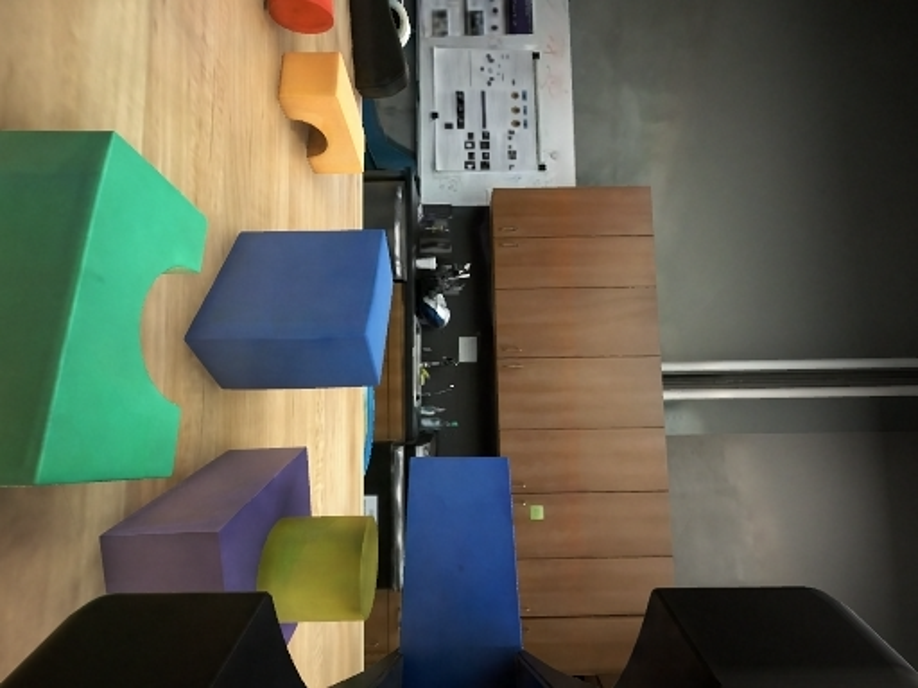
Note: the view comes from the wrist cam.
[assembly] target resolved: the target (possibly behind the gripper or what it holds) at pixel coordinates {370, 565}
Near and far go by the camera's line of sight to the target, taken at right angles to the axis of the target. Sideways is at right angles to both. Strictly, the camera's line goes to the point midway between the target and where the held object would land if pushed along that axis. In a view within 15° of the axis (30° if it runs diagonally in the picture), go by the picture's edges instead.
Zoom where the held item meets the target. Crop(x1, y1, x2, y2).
crop(280, 358, 610, 688)
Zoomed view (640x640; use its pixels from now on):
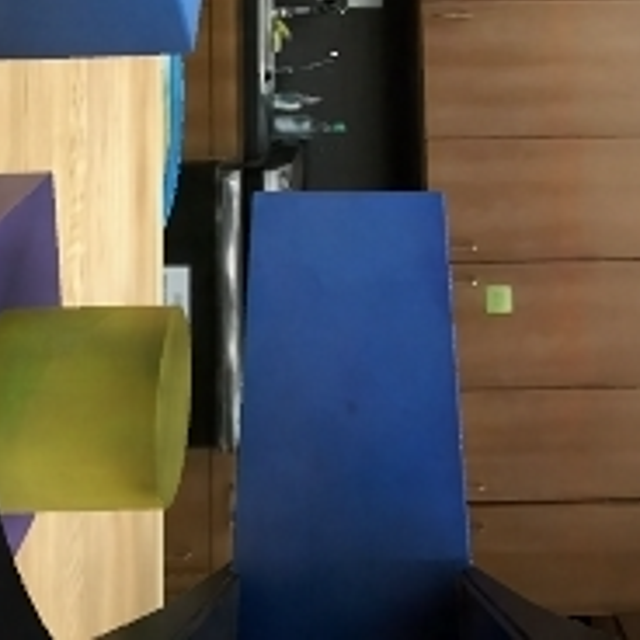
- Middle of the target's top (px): [176, 401]
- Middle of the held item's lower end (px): [258, 429]
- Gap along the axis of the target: 18.2 mm
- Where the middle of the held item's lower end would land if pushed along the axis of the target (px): [168, 432]
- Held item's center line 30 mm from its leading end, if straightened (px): [406, 425]
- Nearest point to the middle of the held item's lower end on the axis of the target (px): [261, 399]
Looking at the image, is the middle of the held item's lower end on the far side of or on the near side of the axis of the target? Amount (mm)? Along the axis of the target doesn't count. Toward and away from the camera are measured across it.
Unclear from this view: somewhere between 14.0 mm to the near side and 2.0 mm to the far side. I'd look again from closer, or from another side.
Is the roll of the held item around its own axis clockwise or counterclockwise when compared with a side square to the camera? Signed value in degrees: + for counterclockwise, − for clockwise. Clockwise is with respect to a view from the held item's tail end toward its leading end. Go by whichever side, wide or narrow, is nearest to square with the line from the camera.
-3
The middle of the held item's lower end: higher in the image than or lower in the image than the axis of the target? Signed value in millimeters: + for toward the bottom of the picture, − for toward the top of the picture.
5.6
